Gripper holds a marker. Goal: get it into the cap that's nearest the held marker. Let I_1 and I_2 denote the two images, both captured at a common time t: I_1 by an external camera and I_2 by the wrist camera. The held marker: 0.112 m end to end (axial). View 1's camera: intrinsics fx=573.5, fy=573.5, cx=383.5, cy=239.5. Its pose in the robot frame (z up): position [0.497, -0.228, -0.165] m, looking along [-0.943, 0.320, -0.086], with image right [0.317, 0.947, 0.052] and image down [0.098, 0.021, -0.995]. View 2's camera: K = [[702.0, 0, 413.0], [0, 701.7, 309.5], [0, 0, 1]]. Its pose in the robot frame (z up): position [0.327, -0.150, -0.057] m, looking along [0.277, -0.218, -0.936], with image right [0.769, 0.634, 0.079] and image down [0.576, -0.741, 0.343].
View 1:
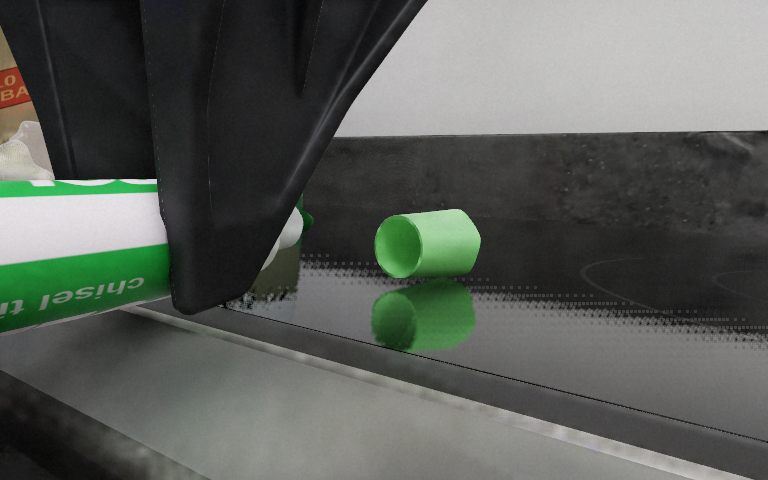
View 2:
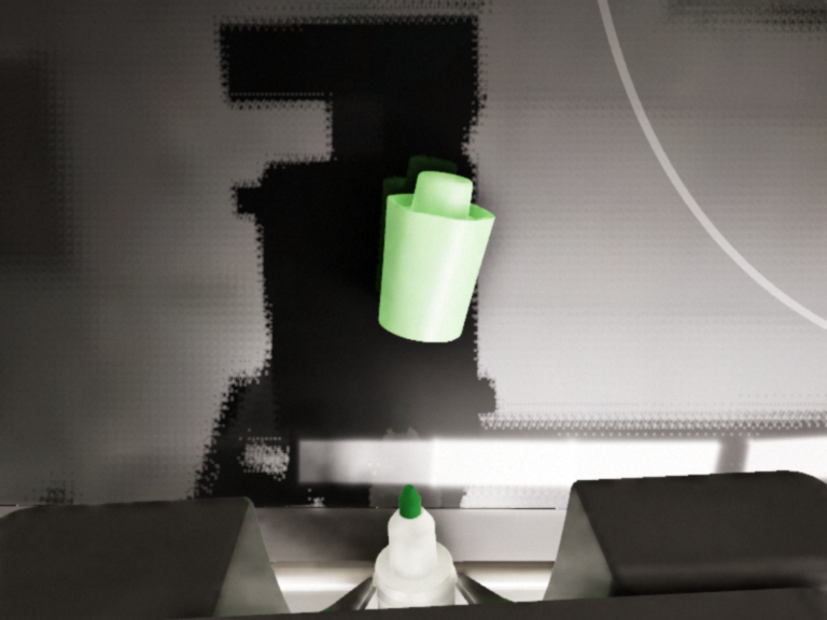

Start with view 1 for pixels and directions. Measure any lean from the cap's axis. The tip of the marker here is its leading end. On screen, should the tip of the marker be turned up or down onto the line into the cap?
down

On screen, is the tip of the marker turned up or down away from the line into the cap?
up

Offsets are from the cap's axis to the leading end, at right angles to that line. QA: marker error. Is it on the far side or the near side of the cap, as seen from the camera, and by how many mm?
Near side, 3.0 mm

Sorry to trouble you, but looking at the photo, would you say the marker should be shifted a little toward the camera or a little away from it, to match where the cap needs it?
away

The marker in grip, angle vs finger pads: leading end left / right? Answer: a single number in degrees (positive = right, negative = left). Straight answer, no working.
-1

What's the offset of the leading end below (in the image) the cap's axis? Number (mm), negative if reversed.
-6.6

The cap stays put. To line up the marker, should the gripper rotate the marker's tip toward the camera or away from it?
Rotate the tip 12° toward the camera.

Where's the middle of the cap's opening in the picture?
(397, 246)

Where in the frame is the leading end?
(311, 220)

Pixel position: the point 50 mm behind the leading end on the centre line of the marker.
(74, 249)

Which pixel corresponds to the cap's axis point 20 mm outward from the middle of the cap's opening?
(339, 251)

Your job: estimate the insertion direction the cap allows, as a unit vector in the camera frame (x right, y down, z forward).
[0.66, -0.04, 0.75]

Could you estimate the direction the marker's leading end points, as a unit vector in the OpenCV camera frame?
[0.48, -0.10, 0.87]

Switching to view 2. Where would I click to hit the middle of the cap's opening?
(419, 325)

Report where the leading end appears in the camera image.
(408, 486)

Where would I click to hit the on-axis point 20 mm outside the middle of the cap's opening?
(403, 419)

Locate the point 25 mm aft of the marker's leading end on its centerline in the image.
(415, 585)

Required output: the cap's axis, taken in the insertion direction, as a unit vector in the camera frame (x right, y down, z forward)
[0.16, -0.93, -0.33]

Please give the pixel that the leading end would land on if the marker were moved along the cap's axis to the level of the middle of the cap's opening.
(435, 341)

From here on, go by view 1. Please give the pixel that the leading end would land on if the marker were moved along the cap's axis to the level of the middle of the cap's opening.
(406, 219)

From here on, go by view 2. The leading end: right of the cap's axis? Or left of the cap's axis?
right

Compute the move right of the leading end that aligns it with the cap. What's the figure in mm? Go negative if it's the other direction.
-3.3
